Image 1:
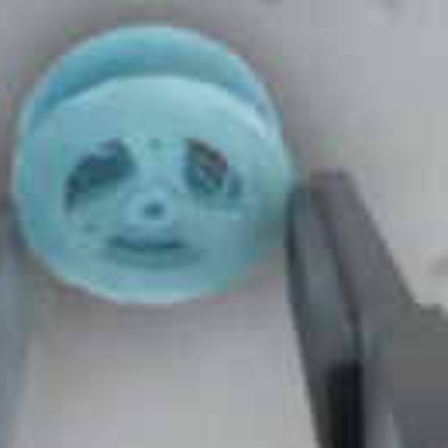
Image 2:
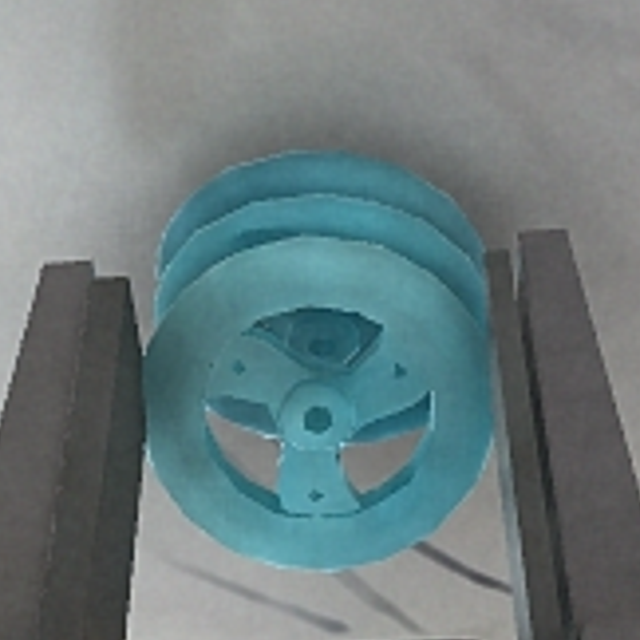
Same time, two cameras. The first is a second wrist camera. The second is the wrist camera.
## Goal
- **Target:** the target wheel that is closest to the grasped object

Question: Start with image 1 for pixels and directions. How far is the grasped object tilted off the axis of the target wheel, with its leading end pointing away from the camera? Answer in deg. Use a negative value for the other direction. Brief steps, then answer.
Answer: If it were straight, the grasped object would be seen about 16° from end-on
It's seen about 40° from end-on
Its tail end leans 40 - 16 = 24° away from the camera, so its leading end points towards the camera
Final answer: -24
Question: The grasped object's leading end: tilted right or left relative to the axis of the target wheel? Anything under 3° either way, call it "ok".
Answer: Right
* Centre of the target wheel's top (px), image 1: (149, 162)
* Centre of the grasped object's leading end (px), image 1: (152, 180)
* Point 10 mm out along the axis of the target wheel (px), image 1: (154, 186)
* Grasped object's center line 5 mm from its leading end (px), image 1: (153, 210)
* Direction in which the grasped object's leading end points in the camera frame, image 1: [-0.03, -0.62, 0.79]
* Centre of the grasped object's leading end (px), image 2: (318, 393)
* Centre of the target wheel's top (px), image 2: (322, 347)
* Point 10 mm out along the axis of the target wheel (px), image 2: (316, 436)
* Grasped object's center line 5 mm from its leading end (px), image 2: (317, 419)
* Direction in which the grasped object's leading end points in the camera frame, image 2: [0.00, -0.29, 0.96]
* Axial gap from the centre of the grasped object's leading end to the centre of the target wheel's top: 5.7 mm
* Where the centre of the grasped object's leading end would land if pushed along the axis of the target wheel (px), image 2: (322, 343)
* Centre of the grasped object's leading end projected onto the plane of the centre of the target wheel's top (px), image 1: (149, 167)
